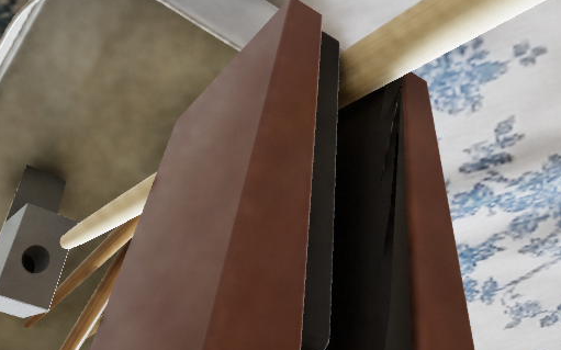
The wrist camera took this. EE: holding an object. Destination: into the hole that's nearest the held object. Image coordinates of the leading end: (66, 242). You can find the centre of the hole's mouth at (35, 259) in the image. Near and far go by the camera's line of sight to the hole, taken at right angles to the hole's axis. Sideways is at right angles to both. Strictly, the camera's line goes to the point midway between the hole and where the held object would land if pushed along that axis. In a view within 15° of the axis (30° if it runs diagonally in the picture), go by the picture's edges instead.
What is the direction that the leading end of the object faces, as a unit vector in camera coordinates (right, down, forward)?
[-0.47, 0.33, 0.82]
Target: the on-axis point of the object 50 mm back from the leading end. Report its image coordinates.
(134, 202)
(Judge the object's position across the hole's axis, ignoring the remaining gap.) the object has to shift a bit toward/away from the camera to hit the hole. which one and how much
toward, 3.2 mm
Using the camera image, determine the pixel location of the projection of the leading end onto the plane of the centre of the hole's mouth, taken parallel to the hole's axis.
(45, 253)
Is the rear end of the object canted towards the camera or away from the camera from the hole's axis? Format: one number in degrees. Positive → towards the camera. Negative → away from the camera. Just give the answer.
1
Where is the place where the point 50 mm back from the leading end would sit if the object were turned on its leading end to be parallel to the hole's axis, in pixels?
(138, 202)
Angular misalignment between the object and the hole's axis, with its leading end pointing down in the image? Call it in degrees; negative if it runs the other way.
1
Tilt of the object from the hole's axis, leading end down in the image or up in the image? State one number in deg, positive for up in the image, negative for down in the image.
-1
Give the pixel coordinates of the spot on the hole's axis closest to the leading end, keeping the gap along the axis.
(55, 248)
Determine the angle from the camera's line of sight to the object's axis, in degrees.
17 deg
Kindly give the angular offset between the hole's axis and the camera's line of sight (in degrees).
15 deg
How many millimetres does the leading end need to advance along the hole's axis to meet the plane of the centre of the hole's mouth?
20.7 mm
